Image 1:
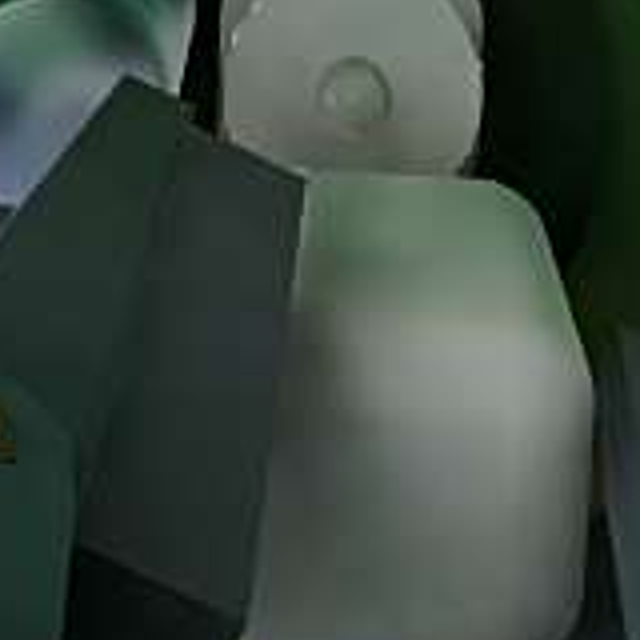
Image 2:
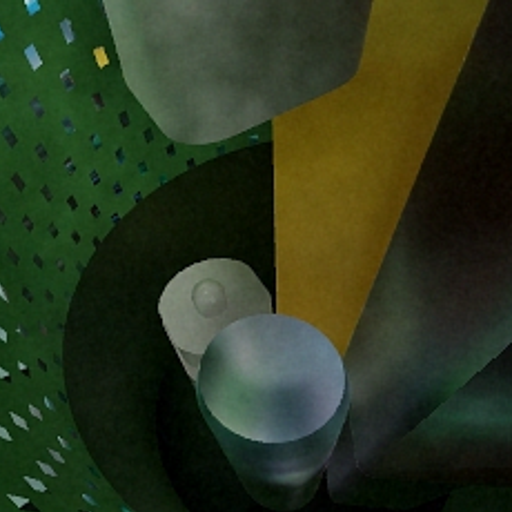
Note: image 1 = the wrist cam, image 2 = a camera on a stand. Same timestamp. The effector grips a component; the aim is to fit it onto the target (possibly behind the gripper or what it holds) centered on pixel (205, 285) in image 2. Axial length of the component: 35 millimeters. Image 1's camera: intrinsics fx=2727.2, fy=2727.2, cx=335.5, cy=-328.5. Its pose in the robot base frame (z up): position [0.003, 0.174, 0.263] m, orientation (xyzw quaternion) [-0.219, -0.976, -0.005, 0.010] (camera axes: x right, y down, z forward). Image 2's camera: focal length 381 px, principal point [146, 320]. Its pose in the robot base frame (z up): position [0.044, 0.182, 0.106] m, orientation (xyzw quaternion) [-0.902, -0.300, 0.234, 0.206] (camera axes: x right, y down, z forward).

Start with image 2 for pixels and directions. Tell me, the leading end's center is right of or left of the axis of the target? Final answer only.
right
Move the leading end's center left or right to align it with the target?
left
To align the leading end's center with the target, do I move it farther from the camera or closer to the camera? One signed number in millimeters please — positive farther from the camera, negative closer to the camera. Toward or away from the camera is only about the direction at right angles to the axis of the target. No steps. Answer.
-4.1
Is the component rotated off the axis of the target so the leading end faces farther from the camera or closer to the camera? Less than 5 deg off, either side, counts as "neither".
neither
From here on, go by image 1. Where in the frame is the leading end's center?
[380, 323]
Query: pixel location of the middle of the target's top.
[354, 104]
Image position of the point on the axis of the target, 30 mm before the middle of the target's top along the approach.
[367, 178]
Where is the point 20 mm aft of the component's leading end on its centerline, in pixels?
[386, 418]
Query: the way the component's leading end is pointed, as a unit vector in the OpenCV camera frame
[0.00, -0.04, 1.00]
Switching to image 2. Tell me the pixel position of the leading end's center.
[229, 70]
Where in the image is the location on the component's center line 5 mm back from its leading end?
[225, 16]
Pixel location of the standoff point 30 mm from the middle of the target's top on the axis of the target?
[157, 123]
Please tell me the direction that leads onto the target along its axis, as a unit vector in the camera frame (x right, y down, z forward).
[0.30, 0.51, 0.81]
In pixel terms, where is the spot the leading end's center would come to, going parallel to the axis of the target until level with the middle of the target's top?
[251, 256]
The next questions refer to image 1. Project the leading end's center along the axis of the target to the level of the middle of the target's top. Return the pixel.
[365, 225]
